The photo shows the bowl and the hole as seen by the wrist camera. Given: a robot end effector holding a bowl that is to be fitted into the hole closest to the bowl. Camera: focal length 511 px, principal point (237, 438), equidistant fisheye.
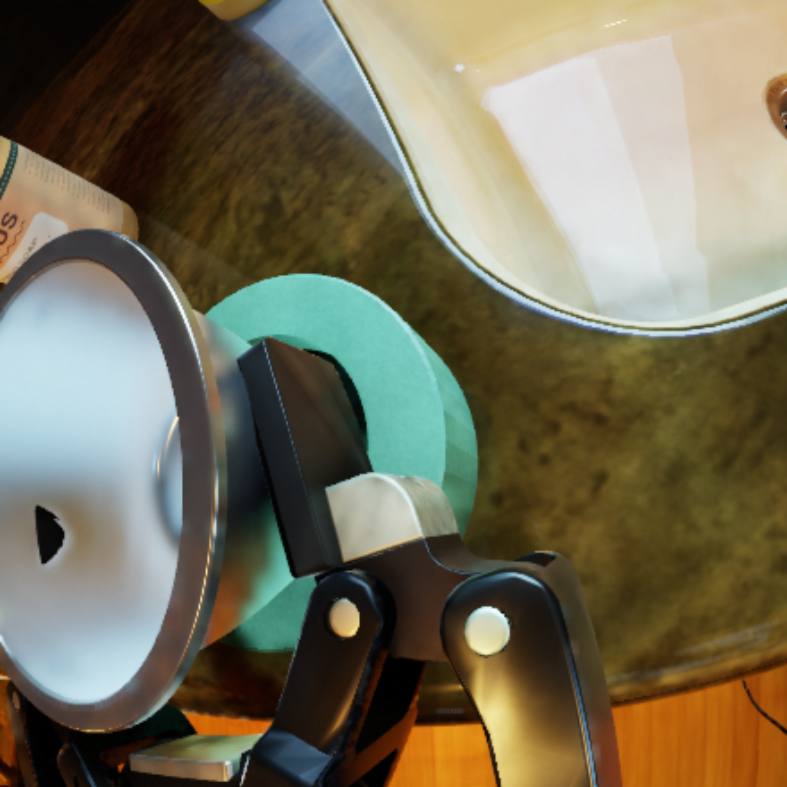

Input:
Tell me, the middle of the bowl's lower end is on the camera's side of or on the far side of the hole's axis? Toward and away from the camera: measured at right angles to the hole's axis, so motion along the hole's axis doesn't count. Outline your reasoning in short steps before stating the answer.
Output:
Leading end at (236, 479), hole at (253, 454)
Gap along the axis ≈ 5.9 mm
Pushed straight in, it lands at (251, 481)
Its miss has a component of 4.2 px towards the camera
Scale that way ≈ 2.92 px/mm
Offset = 4.2 / 2.92 = 1.4 mm
Final answer: camera's side
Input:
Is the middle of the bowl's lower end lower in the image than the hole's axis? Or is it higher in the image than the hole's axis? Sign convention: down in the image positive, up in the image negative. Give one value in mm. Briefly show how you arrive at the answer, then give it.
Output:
Leading end at (236, 479), hole at (253, 454)
Gap along the axis ≈ 5.9 mm
Pushed straight in, it lands at (251, 481)
Its miss has a component of 27.3 px down in the image
Scale that way ≈ 3.77 px/mm
Offset = 27.3 / 3.77 = 7.2 mm
Final answer: 7.2
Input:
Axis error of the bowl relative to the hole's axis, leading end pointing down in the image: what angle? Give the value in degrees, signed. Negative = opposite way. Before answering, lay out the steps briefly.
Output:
Leading end at (236, 479)
50 mm back along its center line: (65, 481)
If it were straight, that would be at (67, 444)
The difference has a component of 35.7 px down in the image
At about 5.28 px/mm, that's 35.7 / 5.28 = 6.8 mm
Its tail end leans asin(6.8 / 50) = 8° that way, so its leading end points up in the image
Final answer: -8
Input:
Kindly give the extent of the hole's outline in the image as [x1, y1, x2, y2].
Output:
[167, 334, 367, 581]
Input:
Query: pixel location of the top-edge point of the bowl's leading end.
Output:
(252, 365)
